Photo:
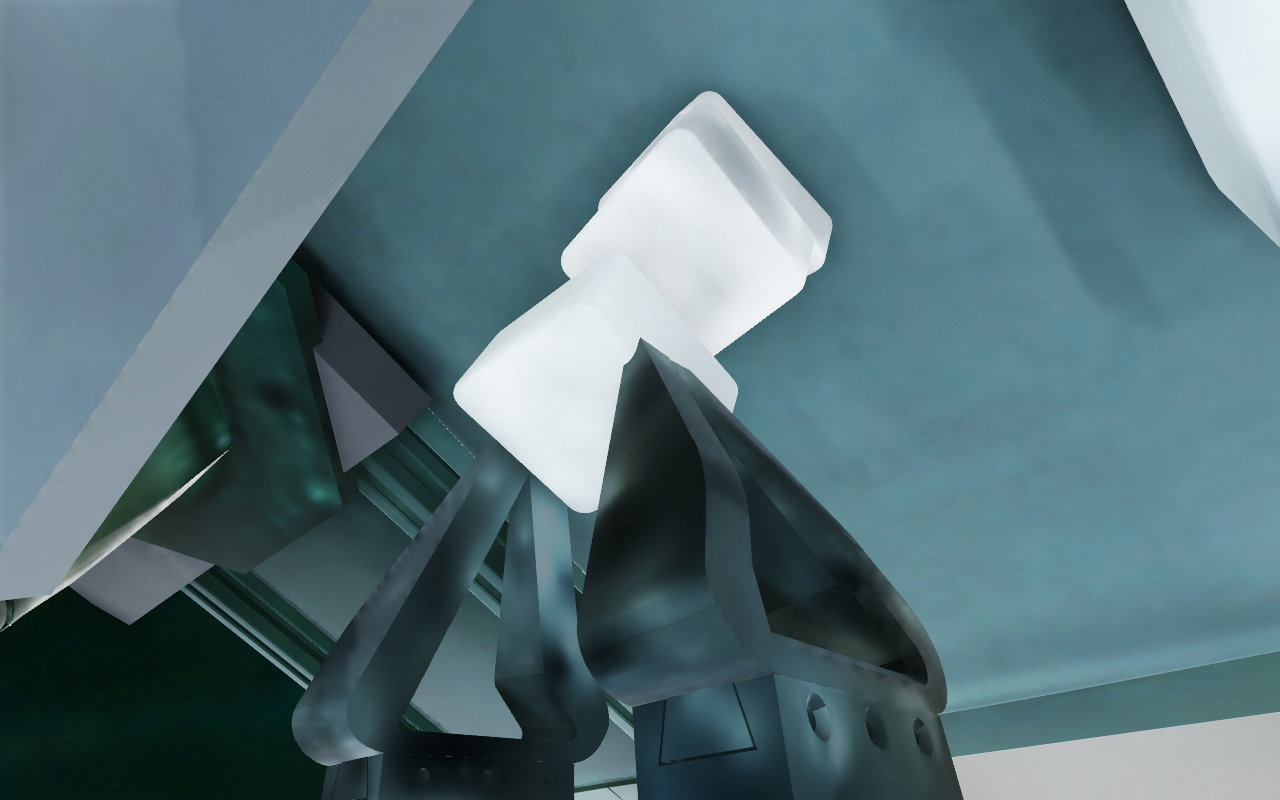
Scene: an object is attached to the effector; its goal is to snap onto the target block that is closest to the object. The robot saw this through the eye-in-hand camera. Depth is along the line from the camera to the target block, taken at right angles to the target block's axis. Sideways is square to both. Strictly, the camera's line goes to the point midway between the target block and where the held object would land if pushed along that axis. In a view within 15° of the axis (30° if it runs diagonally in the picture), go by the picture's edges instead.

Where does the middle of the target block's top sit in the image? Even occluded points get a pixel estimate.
(675, 270)
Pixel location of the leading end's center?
(614, 363)
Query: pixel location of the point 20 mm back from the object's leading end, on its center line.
(583, 421)
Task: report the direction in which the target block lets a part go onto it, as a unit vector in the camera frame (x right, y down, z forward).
[0.29, -0.55, 0.78]
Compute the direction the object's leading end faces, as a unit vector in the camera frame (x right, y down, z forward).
[0.27, -0.59, 0.76]
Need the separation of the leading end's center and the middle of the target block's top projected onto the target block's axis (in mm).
7 mm
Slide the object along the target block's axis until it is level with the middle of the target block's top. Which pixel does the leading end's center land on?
(624, 347)
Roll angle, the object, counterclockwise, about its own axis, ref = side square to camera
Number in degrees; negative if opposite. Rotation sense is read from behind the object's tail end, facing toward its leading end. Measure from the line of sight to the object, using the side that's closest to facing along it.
-24
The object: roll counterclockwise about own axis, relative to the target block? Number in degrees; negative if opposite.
-6
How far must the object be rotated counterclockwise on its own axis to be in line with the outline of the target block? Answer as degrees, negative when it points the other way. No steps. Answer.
6
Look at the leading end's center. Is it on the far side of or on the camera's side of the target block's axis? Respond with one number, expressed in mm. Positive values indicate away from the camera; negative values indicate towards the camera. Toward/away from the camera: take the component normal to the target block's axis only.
23
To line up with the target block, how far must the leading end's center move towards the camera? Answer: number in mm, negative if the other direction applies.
23
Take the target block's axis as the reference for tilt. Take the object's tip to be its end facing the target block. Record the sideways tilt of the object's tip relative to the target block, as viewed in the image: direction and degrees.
Left, 2°
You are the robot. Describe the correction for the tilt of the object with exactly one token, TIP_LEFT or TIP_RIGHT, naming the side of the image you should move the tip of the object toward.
TIP_RIGHT
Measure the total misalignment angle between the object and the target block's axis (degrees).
3°
